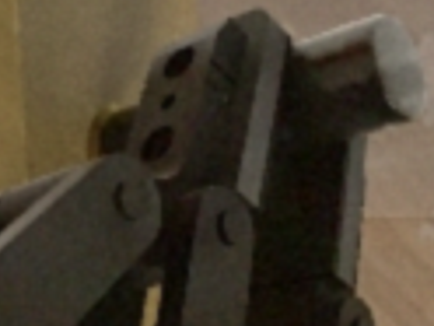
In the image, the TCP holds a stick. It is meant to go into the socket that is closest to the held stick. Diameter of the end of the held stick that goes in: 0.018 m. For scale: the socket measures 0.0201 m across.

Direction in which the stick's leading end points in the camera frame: [-0.74, 0.21, 0.63]
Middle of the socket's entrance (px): (113, 152)
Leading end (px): (129, 153)
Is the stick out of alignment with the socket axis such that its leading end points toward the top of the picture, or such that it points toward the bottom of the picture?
Down
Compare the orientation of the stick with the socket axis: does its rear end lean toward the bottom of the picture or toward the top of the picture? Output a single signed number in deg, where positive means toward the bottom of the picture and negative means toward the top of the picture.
-14
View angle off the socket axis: 57 deg
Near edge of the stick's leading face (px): (98, 155)
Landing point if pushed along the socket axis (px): (112, 153)
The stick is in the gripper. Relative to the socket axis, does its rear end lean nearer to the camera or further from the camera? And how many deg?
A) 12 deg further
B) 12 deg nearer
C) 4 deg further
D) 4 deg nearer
B
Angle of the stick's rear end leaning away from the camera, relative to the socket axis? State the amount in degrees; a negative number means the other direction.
-12
